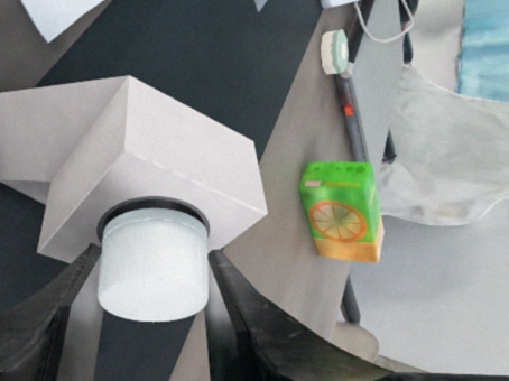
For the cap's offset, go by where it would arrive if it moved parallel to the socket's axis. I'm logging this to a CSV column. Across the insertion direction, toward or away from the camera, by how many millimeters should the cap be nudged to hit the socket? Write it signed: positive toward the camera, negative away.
-1.8

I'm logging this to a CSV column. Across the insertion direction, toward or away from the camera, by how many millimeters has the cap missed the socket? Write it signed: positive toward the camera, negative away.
1.8

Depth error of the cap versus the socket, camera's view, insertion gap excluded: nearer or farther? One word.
nearer

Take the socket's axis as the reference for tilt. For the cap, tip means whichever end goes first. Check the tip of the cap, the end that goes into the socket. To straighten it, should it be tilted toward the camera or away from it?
Away from it
